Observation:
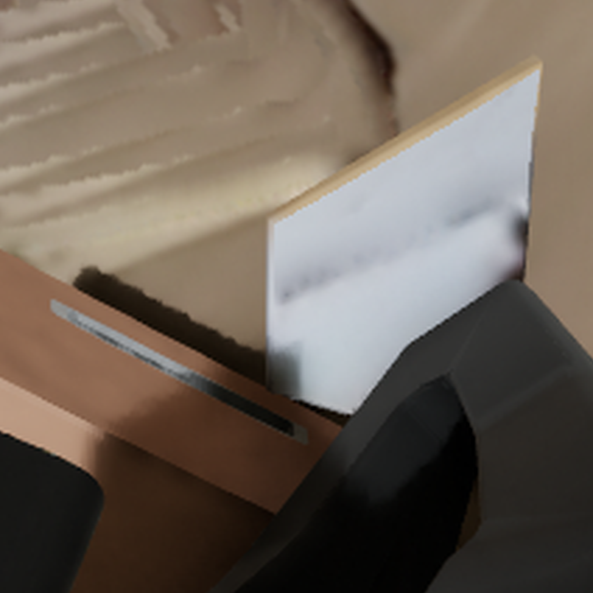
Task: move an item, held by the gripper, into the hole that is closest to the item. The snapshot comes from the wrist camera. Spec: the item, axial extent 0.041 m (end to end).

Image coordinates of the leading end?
(293, 404)

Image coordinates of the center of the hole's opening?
(182, 373)

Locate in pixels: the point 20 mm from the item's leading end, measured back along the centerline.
(406, 241)

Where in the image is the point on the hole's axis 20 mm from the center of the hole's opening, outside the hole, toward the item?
(292, 208)

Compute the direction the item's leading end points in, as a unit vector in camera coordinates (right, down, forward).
[-0.52, 0.81, 0.29]

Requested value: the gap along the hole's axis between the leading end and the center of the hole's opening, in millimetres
2.4

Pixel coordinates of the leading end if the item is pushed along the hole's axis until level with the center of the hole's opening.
(280, 422)

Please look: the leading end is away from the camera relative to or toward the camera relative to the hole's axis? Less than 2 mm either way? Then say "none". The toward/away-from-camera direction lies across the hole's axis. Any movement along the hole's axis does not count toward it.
Away

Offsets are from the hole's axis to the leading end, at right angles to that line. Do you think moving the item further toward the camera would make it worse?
No

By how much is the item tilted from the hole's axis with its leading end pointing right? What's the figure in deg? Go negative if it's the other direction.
0

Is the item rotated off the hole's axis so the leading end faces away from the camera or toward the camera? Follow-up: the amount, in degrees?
1 degree toward

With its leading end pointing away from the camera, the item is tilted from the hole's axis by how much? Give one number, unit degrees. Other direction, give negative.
-1

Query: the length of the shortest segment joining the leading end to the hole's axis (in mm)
11.3
